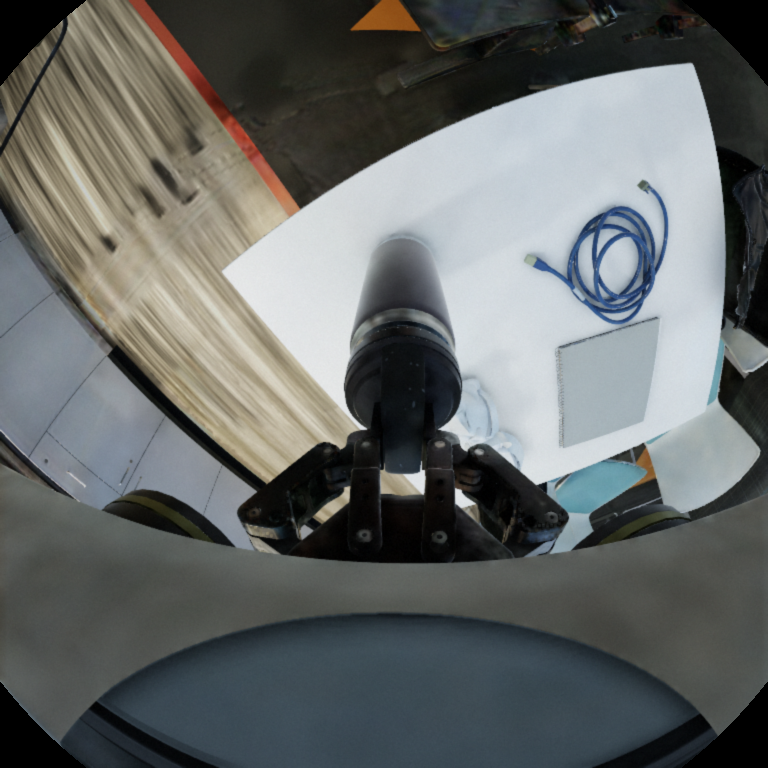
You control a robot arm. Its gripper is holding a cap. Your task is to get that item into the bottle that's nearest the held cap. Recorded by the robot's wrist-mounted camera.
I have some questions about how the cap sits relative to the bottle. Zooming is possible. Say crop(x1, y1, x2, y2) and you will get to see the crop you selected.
crop(300, 230, 560, 490)
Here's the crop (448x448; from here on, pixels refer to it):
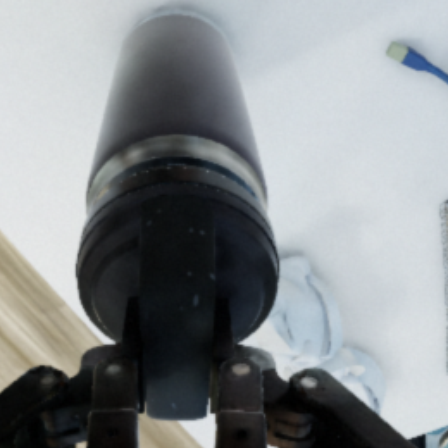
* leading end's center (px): [177, 238]
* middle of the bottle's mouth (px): [177, 232]
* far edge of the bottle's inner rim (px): [177, 291]
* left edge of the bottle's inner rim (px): [97, 233]
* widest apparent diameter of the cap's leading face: 170 px
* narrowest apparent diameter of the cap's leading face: 134 px
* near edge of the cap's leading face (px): [177, 164]
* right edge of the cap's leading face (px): [262, 238]
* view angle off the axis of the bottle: 38 deg
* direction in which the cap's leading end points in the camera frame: [0.05, -0.65, 0.75]
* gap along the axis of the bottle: 0.0161 m
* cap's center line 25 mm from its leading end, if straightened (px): [177, 279]
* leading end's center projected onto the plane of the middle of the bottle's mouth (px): [177, 214]
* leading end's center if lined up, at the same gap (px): [177, 256]
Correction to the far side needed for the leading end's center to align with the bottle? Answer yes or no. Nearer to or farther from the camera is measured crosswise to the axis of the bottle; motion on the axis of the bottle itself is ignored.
yes
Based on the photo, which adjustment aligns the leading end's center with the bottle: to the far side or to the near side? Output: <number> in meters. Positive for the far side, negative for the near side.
0.0098
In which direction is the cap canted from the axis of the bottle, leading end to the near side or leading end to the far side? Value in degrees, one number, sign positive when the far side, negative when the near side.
0
